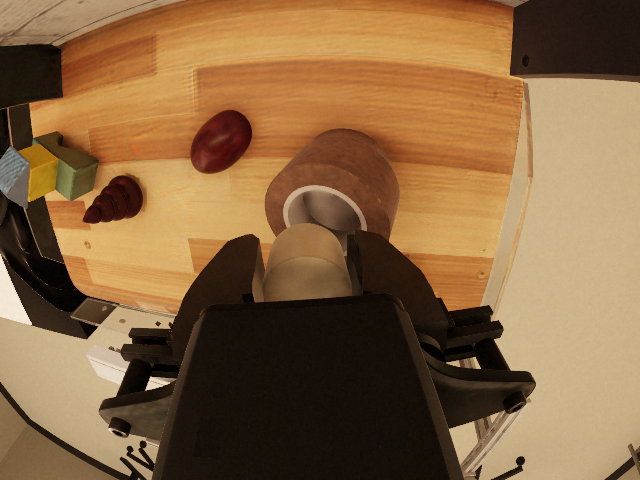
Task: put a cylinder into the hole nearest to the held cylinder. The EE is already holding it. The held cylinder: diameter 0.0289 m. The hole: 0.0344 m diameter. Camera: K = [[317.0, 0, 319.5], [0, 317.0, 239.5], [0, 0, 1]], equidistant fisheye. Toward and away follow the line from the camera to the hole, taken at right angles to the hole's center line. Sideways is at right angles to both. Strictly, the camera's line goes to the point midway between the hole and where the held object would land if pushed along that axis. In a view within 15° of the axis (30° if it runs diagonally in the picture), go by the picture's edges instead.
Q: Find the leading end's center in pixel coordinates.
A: (306, 257)

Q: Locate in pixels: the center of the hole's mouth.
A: (323, 223)

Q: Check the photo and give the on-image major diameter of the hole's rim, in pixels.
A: 78

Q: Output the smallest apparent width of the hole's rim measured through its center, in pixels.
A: 57

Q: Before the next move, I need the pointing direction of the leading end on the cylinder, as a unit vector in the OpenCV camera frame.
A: [-0.05, -0.38, 0.93]

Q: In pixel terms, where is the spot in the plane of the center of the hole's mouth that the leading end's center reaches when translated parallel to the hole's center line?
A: (323, 225)

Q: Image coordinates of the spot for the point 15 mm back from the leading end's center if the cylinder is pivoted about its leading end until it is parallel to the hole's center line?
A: (291, 284)

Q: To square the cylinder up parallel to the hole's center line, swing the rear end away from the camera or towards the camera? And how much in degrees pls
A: 27° away

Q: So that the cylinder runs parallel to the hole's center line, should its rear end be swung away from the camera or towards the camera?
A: Away
